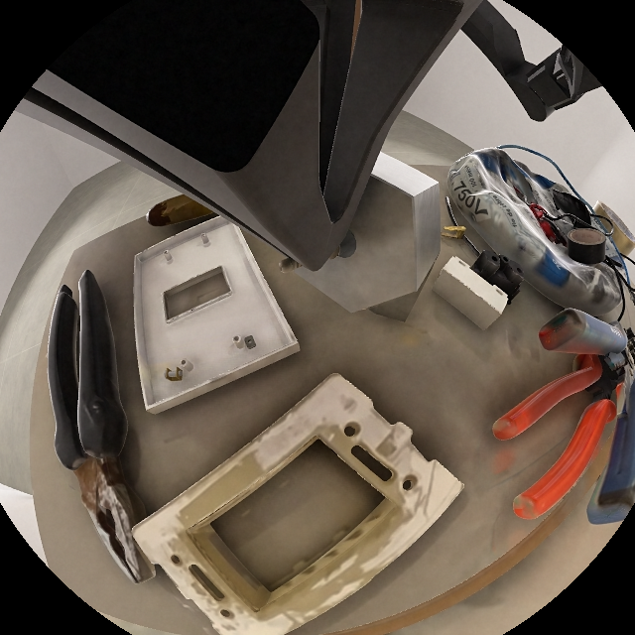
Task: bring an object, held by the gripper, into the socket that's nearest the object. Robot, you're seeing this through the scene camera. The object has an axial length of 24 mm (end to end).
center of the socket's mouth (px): (340, 241)
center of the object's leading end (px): (332, 247)
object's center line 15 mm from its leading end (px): (304, 258)
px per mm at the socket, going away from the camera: 2.6
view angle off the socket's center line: 38°
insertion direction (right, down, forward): [0.58, -0.55, 0.60]
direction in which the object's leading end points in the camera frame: [0.51, -0.40, 0.76]
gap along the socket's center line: 0.001 m
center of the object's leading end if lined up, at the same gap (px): (338, 243)
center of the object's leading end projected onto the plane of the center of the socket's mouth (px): (334, 246)
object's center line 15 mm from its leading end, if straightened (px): (300, 268)

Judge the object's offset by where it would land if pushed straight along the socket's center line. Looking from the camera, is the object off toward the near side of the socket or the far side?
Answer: Far side

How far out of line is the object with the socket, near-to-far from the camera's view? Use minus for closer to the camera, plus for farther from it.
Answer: +3 mm

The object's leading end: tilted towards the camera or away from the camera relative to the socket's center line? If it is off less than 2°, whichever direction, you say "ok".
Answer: away
